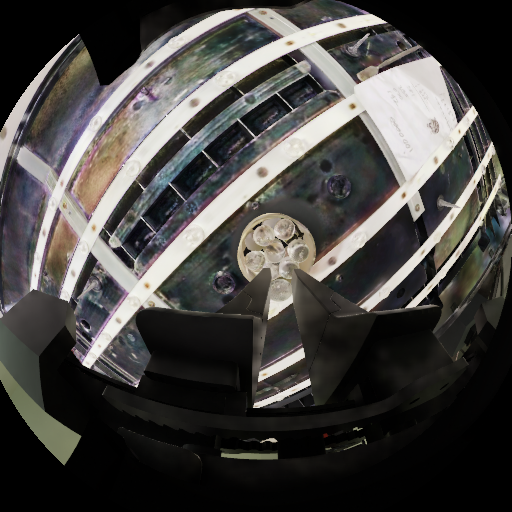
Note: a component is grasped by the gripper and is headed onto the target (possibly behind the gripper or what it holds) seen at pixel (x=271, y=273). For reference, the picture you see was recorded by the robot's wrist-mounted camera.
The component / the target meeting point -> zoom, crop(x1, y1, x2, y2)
crop(220, 230, 320, 330)
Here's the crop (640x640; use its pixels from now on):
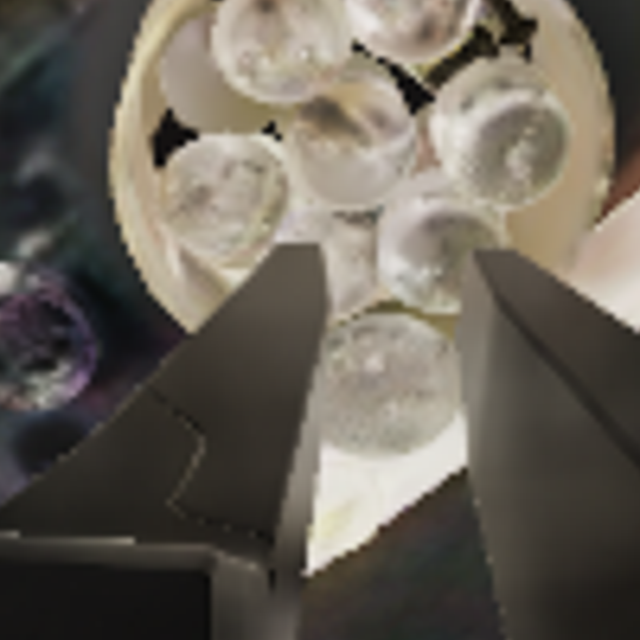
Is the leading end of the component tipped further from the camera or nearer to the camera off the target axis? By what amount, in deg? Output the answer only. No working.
2.0° nearer
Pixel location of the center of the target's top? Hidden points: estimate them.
(326, 276)
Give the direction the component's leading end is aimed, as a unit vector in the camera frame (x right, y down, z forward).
[0.02, -0.41, 0.91]
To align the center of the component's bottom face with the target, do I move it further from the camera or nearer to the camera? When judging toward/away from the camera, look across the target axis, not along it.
Further
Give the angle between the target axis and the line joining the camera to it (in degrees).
26.9
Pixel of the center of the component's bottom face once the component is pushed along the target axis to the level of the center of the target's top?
(338, 246)
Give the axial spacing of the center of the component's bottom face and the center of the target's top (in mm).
31.3
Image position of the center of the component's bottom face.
(381, 383)
